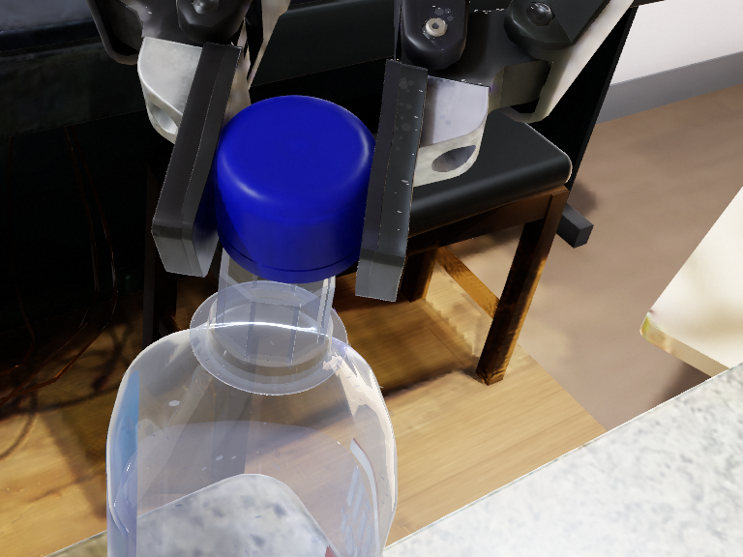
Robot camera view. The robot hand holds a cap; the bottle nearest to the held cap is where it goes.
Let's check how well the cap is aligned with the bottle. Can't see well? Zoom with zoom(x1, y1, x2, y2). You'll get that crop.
zoom(150, 90, 450, 390)
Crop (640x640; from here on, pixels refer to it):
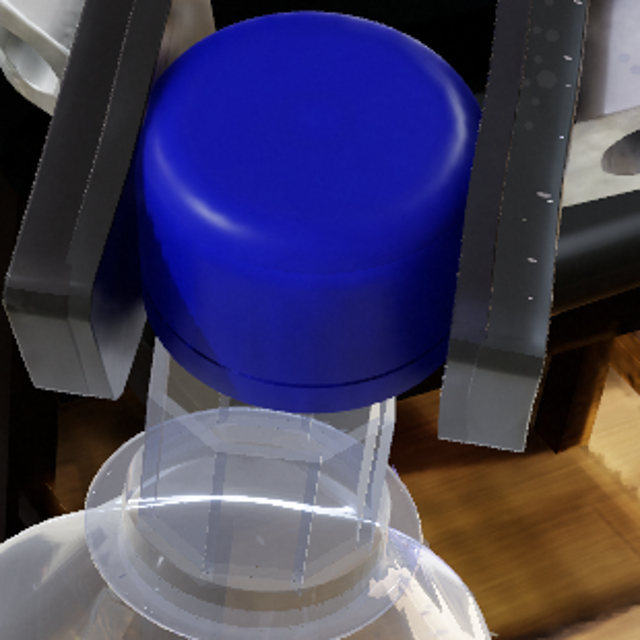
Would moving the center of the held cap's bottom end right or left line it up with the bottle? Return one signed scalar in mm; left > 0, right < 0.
1.8
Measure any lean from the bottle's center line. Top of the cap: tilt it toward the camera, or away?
Away
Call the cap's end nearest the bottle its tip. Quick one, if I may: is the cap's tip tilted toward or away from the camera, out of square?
Away
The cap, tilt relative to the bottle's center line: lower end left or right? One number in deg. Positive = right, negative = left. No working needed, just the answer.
4
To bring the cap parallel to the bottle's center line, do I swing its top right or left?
right
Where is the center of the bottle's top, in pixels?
[275, 374]
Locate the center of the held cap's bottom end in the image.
[309, 281]
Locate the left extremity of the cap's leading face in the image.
[143, 264]
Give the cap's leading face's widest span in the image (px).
333 px
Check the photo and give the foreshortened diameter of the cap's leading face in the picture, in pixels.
257 px
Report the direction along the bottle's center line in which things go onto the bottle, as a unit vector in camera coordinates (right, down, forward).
[-0.16, 0.75, 0.64]
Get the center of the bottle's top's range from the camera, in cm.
19.7 cm
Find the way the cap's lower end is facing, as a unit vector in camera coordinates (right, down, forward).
[-0.09, 0.59, 0.81]
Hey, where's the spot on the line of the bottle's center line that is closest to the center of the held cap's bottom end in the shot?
[288, 274]
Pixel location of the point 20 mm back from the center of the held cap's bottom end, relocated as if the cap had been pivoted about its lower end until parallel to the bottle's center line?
[337, 89]
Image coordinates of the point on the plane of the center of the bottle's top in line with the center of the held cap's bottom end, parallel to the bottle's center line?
[294, 381]
